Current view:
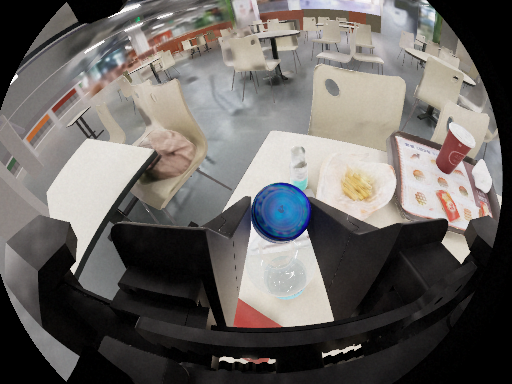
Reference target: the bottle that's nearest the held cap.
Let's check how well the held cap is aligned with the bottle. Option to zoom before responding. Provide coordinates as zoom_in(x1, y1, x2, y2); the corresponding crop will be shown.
zoom_in(200, 170, 330, 300)
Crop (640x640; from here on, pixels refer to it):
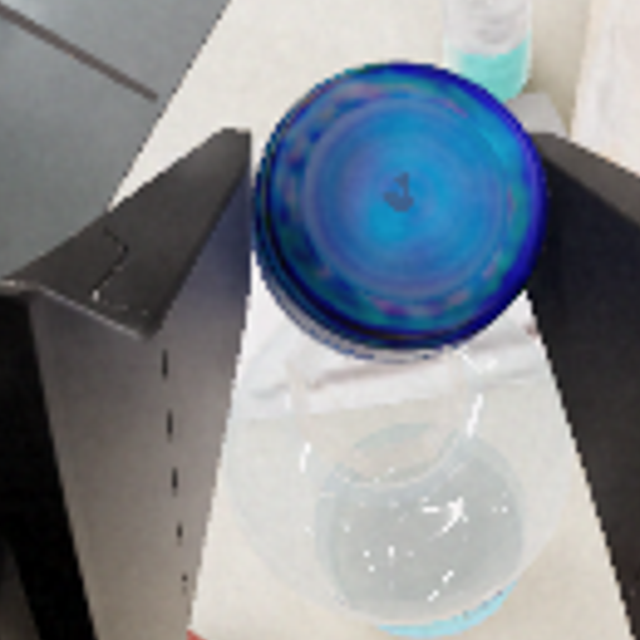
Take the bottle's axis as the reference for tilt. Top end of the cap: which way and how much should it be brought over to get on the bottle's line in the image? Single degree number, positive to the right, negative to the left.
-8°
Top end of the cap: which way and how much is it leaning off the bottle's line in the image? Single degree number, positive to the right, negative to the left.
8°
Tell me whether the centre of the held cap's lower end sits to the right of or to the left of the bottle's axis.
Right
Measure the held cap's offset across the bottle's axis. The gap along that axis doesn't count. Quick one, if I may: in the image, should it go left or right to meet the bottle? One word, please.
left
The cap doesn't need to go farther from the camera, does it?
No, it doesn't.
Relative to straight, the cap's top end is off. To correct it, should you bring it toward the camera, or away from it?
away
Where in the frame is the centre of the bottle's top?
[374, 372]
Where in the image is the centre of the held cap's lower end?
[387, 228]
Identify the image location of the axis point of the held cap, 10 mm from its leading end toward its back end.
[399, 209]
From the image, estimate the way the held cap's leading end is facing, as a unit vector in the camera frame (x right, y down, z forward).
[-0.01, 0.34, 0.94]
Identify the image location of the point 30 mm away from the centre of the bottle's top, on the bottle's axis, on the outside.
[349, 294]
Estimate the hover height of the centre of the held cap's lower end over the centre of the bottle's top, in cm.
3.30
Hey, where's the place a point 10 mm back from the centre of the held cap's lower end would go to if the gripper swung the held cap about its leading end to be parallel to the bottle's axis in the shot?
[379, 187]
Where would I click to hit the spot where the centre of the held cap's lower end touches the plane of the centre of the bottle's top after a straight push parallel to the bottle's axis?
[406, 326]
